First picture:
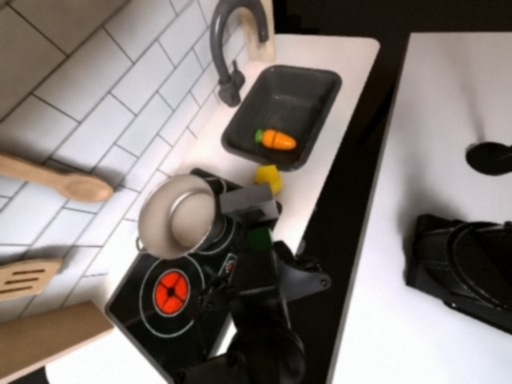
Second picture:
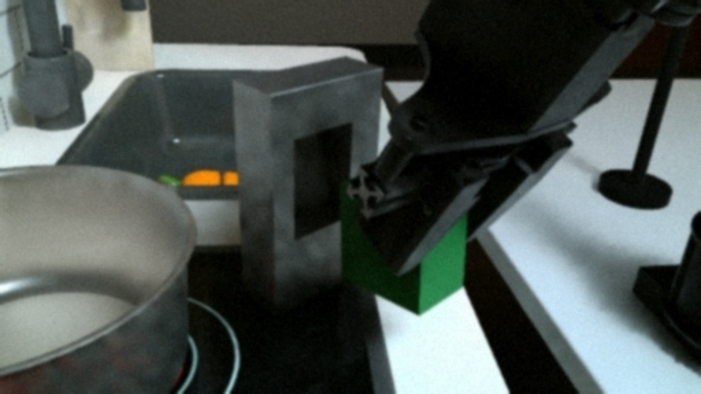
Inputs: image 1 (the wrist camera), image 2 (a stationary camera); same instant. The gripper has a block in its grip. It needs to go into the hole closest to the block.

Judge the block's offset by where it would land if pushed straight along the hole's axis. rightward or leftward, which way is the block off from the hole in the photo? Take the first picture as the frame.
rightward

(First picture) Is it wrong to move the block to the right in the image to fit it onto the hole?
Yes

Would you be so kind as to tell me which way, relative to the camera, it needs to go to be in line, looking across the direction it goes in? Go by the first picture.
Toward the camera

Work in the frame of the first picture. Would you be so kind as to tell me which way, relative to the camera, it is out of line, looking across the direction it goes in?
Away from the camera

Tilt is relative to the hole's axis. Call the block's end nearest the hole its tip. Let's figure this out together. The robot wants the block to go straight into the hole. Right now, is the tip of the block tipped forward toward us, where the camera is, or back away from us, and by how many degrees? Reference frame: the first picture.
Back away from us, 5 degrees.
